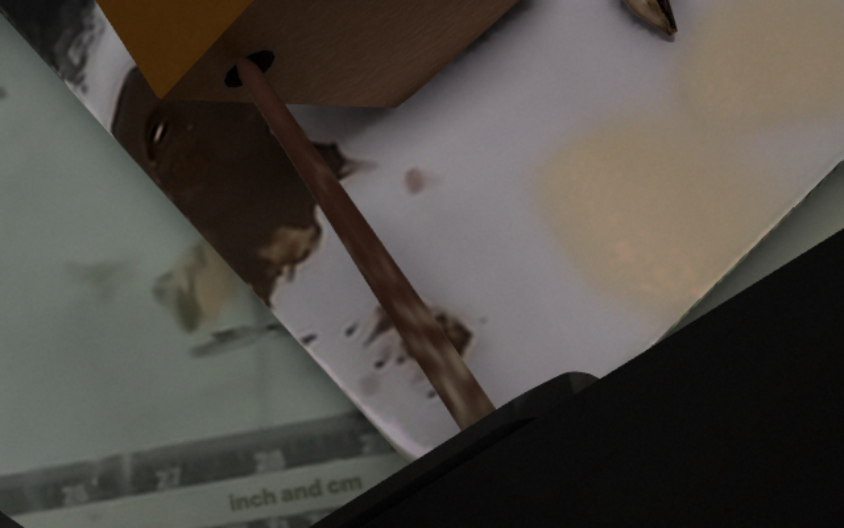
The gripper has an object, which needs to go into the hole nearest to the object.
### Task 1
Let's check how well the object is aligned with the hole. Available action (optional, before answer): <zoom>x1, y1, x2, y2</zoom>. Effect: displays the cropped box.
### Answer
<zoom>140, 10, 370, 240</zoom>
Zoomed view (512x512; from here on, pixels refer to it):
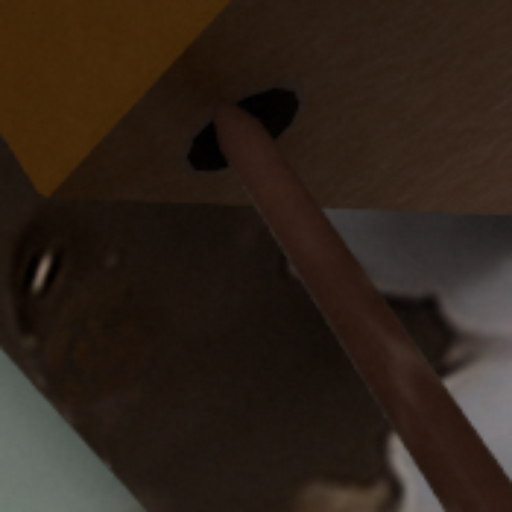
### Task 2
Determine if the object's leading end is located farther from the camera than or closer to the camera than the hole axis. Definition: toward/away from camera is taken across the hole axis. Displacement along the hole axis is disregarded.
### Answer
Closer
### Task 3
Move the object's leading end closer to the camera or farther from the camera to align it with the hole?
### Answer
Farther
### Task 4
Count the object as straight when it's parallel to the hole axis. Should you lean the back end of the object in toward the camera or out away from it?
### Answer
toward
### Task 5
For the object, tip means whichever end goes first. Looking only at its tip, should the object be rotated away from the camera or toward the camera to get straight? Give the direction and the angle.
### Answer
Away from the camera, 4°
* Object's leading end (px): (223, 110)
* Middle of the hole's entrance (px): (244, 130)
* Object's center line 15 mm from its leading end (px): (352, 305)
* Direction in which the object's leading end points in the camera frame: [-0.55, -0.83, 0.07]
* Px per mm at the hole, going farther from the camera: 6.4
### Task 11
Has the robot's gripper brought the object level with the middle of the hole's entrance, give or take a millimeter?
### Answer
Yes
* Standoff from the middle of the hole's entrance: 0.8 mm
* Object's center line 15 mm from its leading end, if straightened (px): (349, 301)
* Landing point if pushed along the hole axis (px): (217, 100)
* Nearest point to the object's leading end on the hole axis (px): (250, 139)
